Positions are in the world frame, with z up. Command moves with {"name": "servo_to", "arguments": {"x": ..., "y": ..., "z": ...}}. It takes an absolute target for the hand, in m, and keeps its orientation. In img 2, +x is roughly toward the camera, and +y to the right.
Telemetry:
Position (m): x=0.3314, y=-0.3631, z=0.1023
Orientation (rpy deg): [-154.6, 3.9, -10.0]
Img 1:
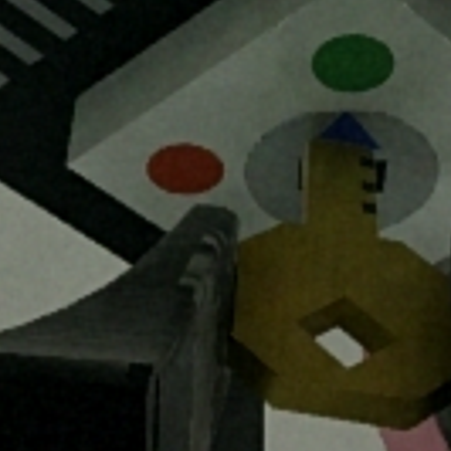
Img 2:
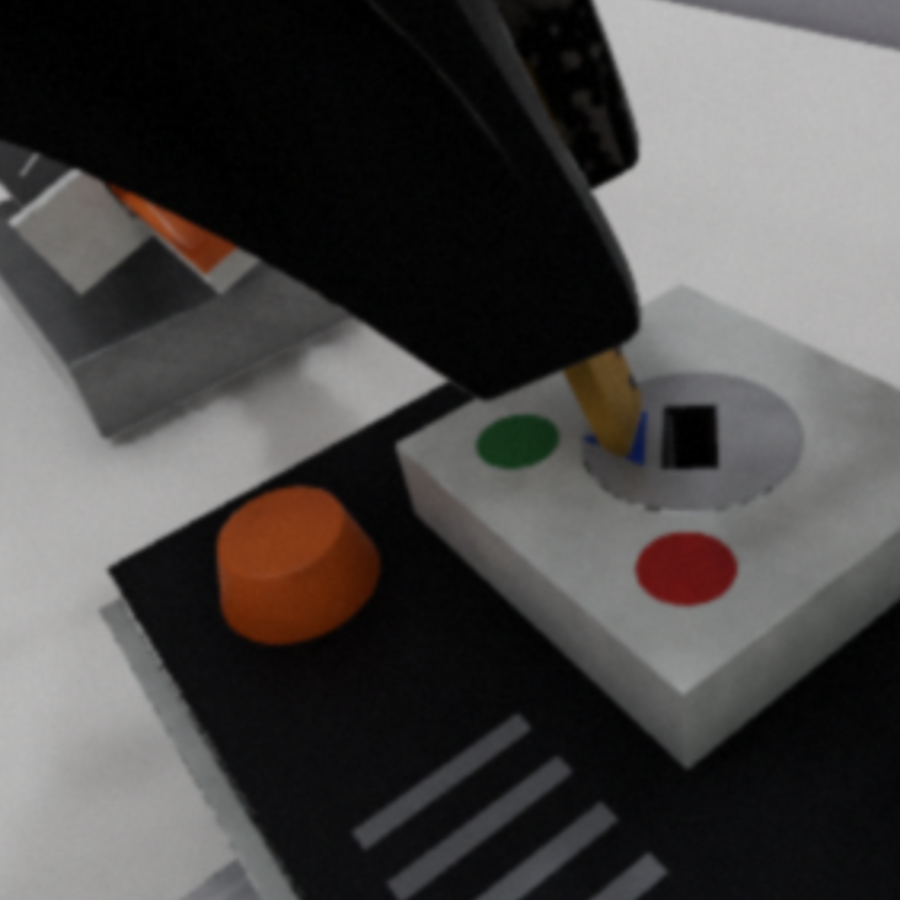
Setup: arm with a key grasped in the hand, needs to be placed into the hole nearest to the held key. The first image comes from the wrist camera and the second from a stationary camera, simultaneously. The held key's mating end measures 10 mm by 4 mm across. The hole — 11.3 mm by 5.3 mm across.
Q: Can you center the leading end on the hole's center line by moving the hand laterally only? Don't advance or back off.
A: {"name": "servo_to", "arguments": {"x": 0.3319, "y": -0.3550, "z": 0.1023}}
